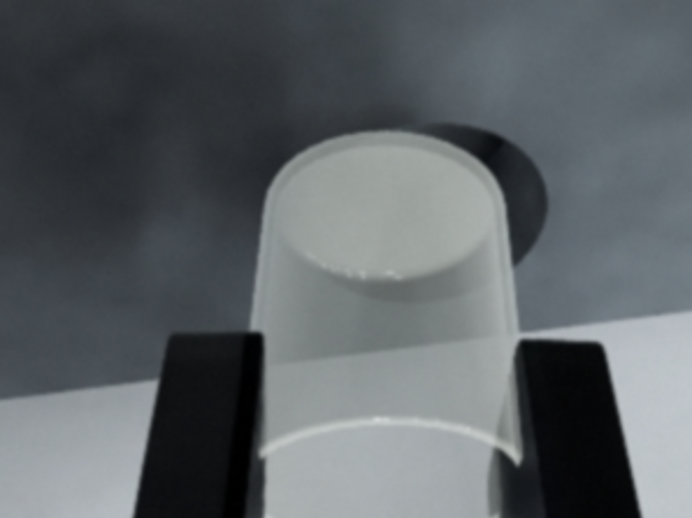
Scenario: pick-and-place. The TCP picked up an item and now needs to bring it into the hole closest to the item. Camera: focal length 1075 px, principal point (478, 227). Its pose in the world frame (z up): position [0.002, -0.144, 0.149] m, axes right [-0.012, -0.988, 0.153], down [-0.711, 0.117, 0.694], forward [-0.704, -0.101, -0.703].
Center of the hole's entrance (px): (426, 220)
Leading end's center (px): (386, 206)
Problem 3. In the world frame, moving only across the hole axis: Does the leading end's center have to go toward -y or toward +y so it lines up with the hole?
-y
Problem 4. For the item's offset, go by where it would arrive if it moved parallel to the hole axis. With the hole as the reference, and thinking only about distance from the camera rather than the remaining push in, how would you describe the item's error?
Closer to the camera than the target
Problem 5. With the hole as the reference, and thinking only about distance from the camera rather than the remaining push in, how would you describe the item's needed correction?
Further from the camera
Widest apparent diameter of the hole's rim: 248 px
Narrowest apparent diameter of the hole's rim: 176 px
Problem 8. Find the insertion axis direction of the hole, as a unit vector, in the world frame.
[0.00, 0.00, -1.00]
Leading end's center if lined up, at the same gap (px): (428, 233)
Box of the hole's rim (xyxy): [300, 123, 547, 302]
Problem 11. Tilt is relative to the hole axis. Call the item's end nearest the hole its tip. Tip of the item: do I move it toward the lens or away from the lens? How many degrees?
Away from the lens, 7.1°
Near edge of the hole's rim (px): (412, 124)
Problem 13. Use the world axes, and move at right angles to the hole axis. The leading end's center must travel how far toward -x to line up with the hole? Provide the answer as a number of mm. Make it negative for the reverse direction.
4
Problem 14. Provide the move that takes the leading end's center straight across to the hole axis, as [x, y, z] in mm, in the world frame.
[-4.3, -3.9, 0.0]
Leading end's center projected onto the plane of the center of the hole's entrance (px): (384, 193)
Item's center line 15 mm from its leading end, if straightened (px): (402, 326)
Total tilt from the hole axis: 9.4°
